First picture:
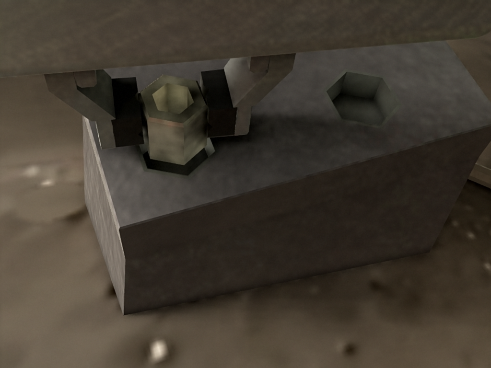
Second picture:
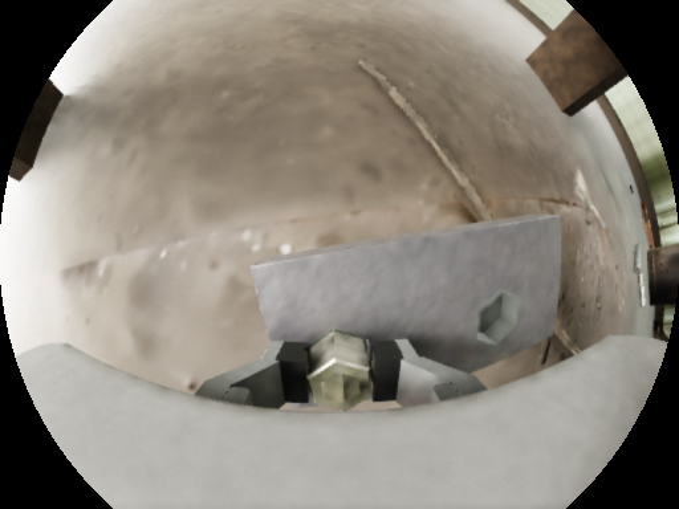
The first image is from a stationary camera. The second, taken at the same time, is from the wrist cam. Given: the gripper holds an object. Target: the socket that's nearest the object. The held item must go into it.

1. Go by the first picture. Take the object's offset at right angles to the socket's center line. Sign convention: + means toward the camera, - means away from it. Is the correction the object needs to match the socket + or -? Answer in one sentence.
The correction is +.
